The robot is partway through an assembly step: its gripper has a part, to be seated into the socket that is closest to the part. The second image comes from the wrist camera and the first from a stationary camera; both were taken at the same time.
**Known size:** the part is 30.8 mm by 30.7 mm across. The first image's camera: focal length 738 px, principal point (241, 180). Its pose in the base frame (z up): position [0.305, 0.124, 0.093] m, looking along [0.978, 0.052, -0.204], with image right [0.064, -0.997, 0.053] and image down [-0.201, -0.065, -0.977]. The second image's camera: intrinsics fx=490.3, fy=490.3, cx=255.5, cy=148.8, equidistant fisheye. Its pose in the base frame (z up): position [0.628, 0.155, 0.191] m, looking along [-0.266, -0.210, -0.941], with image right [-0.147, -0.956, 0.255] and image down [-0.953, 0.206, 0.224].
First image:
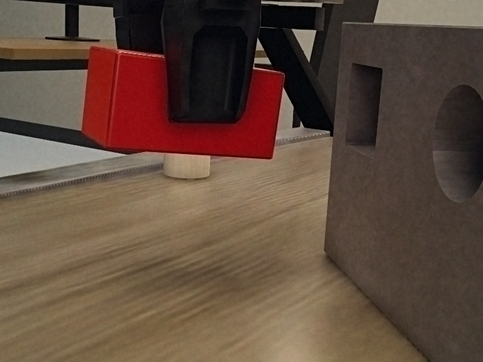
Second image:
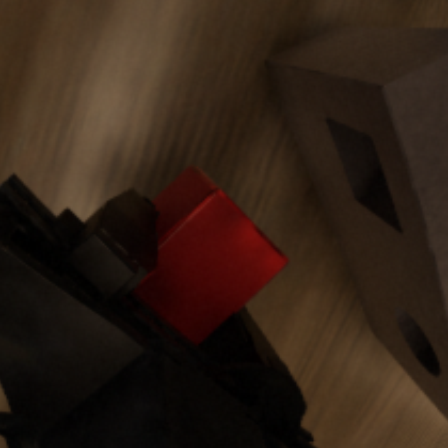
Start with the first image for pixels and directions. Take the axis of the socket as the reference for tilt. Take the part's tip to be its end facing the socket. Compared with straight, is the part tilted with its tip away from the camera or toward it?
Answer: It's tilted with its tip away from the camera.
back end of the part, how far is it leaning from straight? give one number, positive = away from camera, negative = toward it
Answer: -17°
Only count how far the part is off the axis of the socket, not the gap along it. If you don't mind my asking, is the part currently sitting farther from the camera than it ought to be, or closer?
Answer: farther
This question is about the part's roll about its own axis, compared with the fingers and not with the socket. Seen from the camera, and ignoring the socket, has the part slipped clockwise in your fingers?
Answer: Yes
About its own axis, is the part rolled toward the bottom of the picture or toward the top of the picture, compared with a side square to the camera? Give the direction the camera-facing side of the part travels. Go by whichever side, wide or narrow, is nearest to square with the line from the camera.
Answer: down
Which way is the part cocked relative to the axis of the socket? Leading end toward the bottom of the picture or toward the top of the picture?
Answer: down
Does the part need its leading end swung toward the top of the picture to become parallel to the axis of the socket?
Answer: yes
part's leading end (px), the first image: (259, 111)
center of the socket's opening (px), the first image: (362, 109)
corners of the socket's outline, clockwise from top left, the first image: (351, 62), (382, 68), (374, 160), (344, 144)
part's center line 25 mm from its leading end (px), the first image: (197, 105)
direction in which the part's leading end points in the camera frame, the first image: [0.88, 0.04, 0.47]
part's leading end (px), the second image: (239, 209)
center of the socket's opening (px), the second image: (362, 172)
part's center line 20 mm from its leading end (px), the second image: (189, 257)
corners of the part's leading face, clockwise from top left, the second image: (193, 161), (219, 185), (292, 262), (254, 226)
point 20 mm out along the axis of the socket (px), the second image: (304, 203)
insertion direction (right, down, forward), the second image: [0.89, -0.44, 0.14]
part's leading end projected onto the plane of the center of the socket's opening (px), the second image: (351, 151)
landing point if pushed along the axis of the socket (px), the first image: (355, 114)
